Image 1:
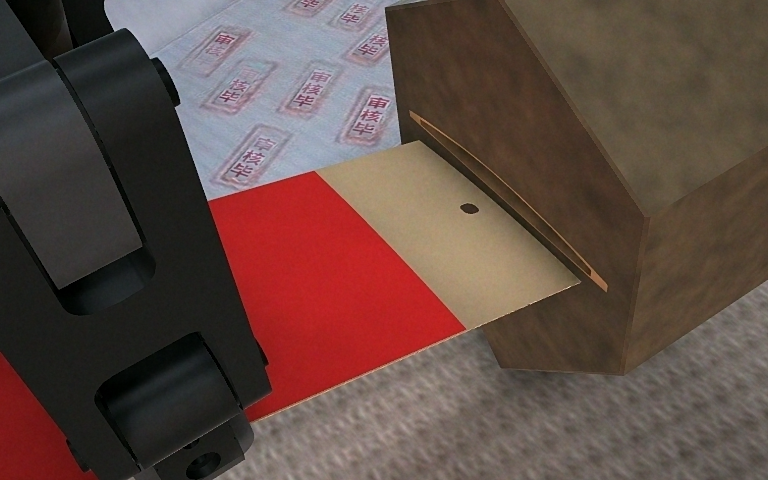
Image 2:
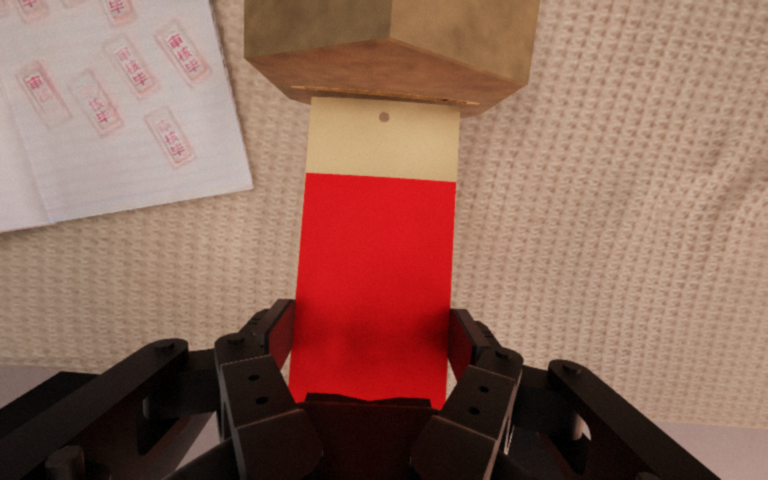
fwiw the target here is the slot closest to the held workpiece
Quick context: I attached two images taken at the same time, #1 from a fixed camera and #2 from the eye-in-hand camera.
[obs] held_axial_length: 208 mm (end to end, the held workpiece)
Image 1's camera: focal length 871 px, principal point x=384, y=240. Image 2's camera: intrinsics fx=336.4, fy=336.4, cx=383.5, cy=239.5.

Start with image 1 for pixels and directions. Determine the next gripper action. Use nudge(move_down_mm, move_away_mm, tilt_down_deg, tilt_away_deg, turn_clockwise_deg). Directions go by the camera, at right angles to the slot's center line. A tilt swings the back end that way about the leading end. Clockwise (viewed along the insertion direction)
nudge(-3.8, -3.9, 8, 12, 0)
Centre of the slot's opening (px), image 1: x=497, y=185
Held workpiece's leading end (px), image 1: x=494, y=203
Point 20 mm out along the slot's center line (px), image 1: x=436, y=218
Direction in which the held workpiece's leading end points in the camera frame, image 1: [0.83, -0.29, 0.47]
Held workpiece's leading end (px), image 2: x=386, y=100
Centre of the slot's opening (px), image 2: x=385, y=94
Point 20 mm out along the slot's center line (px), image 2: x=382, y=140
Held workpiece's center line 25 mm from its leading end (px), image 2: x=382, y=153
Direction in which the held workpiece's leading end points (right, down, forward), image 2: [0.06, -1.00, 0.07]
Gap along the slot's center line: 1.6 mm
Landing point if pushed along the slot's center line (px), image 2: x=386, y=97
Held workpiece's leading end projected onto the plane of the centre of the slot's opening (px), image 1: x=498, y=200
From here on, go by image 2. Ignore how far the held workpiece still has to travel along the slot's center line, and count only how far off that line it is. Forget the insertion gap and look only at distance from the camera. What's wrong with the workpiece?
Too far from the camera.
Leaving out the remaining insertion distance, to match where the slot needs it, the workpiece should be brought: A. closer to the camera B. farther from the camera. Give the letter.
A
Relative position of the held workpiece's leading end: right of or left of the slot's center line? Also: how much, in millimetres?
Right, 0.5 mm
